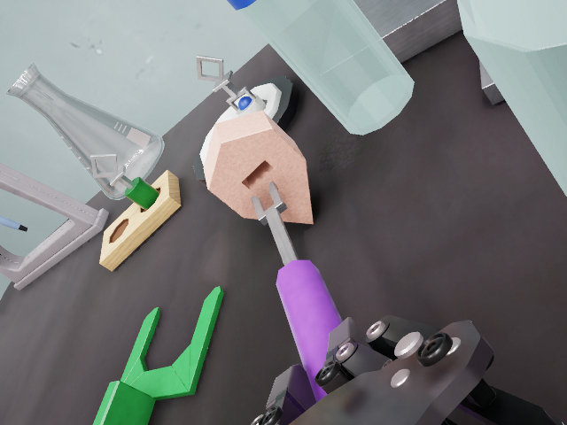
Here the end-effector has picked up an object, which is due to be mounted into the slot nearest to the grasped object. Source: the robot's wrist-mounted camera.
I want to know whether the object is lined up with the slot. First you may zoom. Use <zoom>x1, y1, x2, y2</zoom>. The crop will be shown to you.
<zoom>210, 110, 330, 230</zoom>
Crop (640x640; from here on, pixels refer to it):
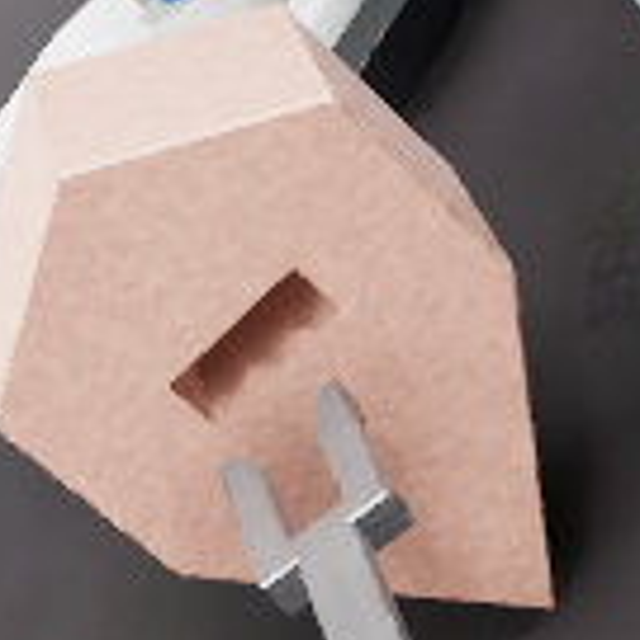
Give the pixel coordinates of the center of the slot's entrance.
(253, 347)
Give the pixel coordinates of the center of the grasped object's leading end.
(288, 435)
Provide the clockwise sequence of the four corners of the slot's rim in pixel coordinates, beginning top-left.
(167, 386), (293, 266), (340, 308), (214, 426)
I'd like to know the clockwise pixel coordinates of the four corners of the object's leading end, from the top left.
(216, 466), (334, 375), (360, 404), (243, 494)
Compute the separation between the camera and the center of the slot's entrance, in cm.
25.3 cm
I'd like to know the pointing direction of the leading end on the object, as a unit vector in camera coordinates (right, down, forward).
[-0.22, -0.51, 0.83]
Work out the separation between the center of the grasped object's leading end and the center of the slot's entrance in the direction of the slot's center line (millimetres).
2.9
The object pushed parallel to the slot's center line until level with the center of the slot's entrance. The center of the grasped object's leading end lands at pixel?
(282, 420)
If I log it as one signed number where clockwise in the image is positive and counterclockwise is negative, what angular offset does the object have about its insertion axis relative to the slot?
6°
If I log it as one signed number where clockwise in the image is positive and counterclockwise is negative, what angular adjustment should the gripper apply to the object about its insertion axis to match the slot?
-6°
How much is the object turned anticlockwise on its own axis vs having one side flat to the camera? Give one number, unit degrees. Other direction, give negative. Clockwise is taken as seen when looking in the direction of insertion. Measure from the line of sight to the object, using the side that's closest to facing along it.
+18
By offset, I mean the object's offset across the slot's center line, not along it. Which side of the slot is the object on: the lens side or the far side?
the far side
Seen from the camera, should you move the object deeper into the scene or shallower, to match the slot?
Shallower
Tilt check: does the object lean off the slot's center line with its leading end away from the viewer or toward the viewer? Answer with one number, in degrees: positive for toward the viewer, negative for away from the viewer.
0
